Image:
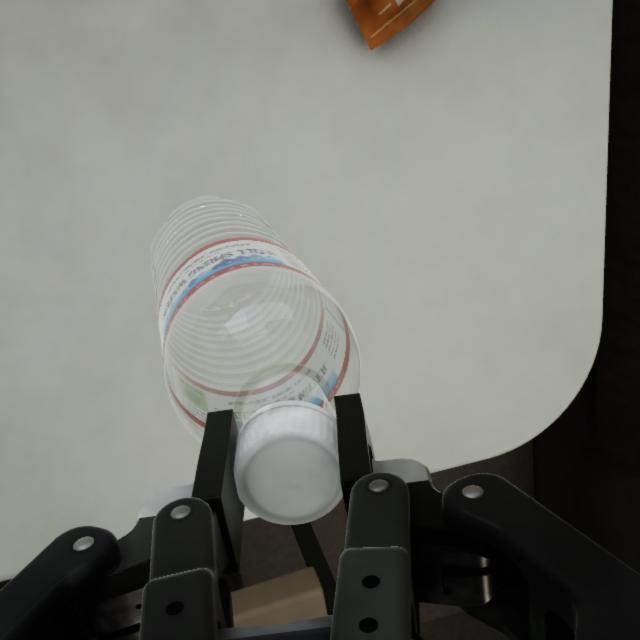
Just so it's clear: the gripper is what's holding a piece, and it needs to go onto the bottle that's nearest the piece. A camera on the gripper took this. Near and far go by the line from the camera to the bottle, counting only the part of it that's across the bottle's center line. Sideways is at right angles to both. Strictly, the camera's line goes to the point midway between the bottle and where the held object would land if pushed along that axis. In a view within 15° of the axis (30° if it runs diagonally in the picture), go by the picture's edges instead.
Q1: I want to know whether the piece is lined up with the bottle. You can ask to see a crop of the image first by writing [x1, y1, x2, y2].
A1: [160, 330, 380, 550]
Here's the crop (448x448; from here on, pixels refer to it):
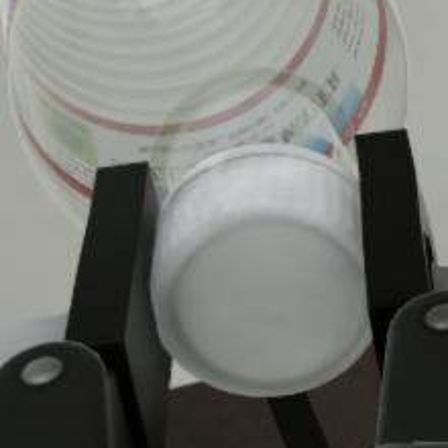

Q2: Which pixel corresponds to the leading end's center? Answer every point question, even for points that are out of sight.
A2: (267, 239)

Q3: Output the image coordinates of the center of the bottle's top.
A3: (255, 169)

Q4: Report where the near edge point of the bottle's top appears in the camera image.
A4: (216, 80)

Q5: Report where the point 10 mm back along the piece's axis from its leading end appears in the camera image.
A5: (266, 284)

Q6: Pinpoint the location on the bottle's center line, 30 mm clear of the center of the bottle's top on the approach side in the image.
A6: (306, 281)

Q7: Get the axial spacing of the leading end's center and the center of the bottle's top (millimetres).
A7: 18.3 mm

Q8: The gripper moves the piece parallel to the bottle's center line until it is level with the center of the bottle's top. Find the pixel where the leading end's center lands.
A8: (239, 174)

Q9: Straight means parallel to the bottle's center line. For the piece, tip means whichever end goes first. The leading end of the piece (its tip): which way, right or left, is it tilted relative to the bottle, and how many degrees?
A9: Right, 13°

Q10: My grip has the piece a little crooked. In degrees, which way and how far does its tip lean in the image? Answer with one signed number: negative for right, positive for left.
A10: -13°
